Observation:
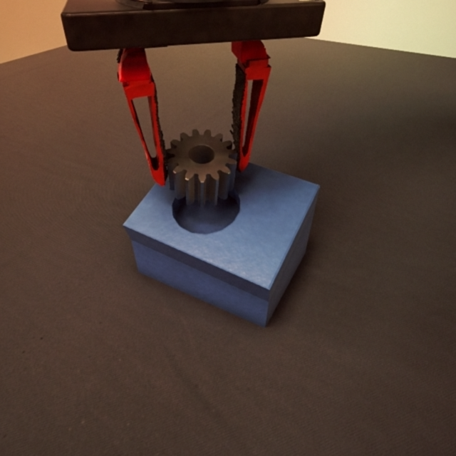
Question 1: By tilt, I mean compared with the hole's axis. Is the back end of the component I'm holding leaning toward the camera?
Yes.
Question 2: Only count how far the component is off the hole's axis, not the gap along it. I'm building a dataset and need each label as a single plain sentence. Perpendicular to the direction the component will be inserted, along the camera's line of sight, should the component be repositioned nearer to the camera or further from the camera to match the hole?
It should be repositioned nearer to the camera.
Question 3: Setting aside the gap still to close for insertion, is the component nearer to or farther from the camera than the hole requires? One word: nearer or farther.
farther
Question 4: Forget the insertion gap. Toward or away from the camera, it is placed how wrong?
Too far away from the camera
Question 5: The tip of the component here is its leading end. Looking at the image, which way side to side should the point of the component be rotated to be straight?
Right
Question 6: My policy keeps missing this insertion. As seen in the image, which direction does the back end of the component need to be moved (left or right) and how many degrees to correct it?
Left, 8 degrees
